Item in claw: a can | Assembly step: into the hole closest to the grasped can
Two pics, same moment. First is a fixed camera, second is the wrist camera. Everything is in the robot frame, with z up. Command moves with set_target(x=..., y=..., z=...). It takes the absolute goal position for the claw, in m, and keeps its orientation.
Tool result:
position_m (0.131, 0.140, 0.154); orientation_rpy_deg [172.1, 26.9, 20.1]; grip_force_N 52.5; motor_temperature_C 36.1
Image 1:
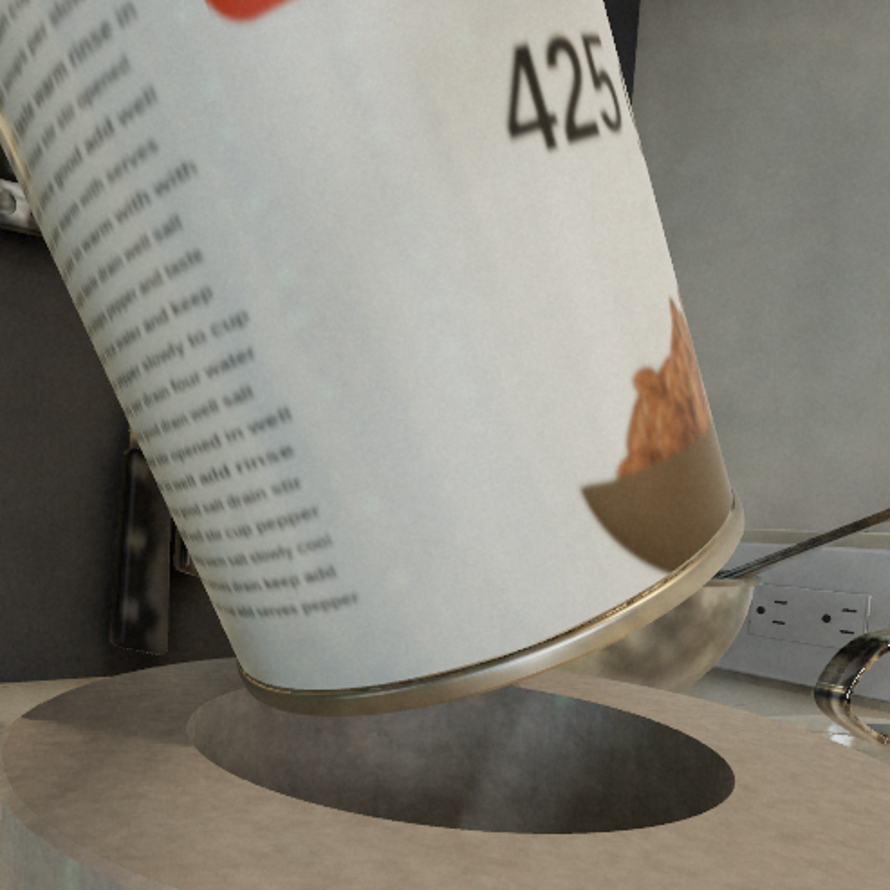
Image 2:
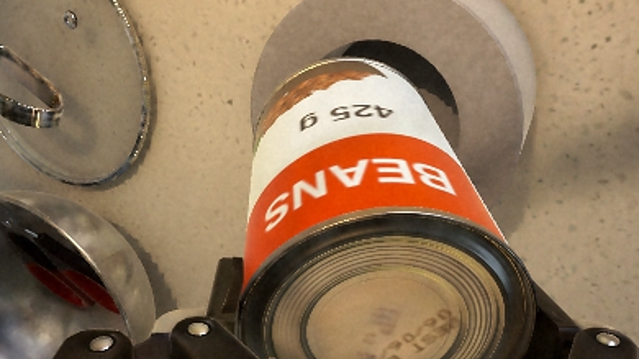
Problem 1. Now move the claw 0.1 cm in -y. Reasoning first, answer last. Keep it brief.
Now at (0.131, 0.140, 0.154)
Move by (0.000, -0.001, 0.000)
x: 0.131 + 0.000 = 0.131
y: 0.140 - 0.001 = 0.139
z: 0.154 + 0.000 = 0.154
So: set_target(x=0.131, y=0.139, z=0.154)
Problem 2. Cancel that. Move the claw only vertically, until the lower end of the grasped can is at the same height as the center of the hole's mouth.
set_target(x=0.131, y=0.140, z=0.132)
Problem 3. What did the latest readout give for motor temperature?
36.1 C
